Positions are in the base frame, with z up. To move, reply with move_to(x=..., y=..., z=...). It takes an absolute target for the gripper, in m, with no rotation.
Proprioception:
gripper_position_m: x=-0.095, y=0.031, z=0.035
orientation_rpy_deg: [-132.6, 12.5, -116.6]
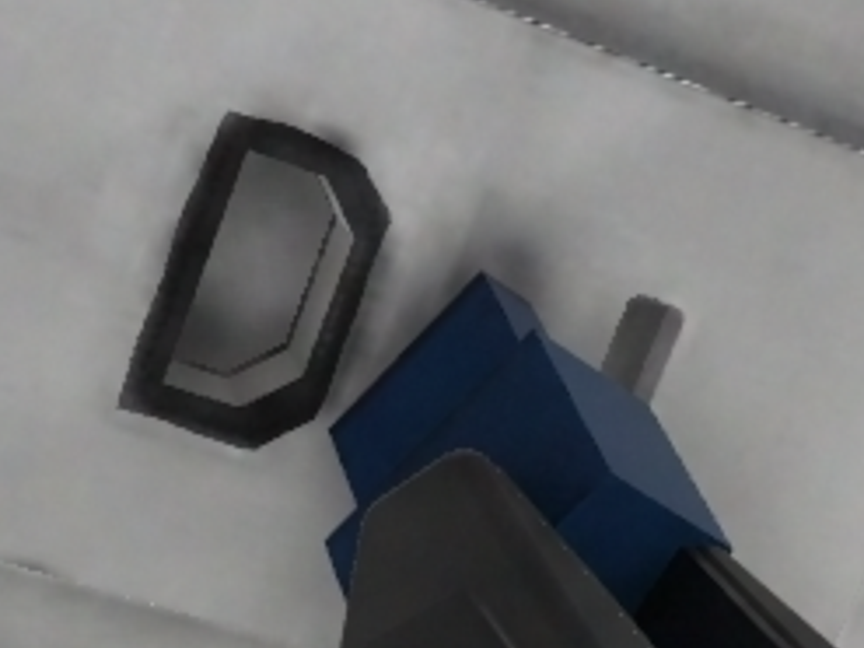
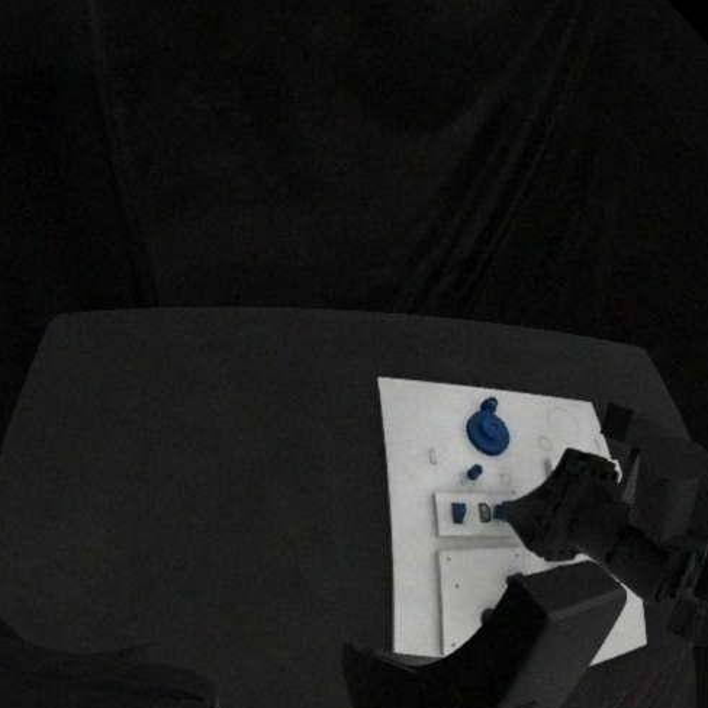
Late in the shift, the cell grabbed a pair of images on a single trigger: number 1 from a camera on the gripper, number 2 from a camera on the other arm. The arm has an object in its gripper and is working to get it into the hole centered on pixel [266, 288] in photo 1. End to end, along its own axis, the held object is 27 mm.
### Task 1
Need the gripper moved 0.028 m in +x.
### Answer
move_to(x=-0.067, y=0.031, z=0.035)
